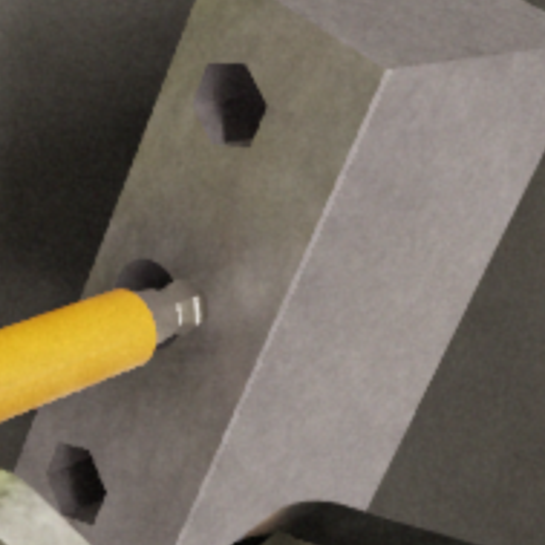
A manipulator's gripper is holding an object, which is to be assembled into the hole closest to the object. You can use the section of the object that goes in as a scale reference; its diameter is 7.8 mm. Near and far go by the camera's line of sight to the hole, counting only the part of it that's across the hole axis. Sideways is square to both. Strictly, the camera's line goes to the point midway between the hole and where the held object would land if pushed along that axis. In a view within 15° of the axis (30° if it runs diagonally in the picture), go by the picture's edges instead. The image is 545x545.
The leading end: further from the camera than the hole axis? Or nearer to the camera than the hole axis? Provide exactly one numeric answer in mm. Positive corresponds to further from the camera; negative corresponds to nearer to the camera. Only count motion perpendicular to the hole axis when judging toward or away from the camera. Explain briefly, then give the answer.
Leading end at [194, 301], hole at [147, 304]
Gap along the axis ≈ 0.5 mm
Pushed straight in, it lands at [197, 300]
Its miss has a component of 48.1 px nearer to the camera
Scale that way ≈ 6.72 px/mm
Offset = 48.1 / 6.72 = 7.2 mm
Answer: -7.2
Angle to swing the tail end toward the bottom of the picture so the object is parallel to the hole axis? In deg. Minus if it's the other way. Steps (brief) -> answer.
Leading end at [194, 301]
20 mm back along its center line: [68, 349]
If it were straight, that would be at [63, 338]
The difference has a component of 11.1 px toward the bottom of the picture
At about 10.63 px/mm, that's 11.1 / 10.63 = 1.0 mm
Its tail end leans asin(1.0 / 20) = 3° that way, so its leading end points toward the top of the picture
Answer: -3
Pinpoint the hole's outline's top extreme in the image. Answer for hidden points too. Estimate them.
[134, 259]
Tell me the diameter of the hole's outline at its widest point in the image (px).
94
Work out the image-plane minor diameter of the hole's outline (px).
65
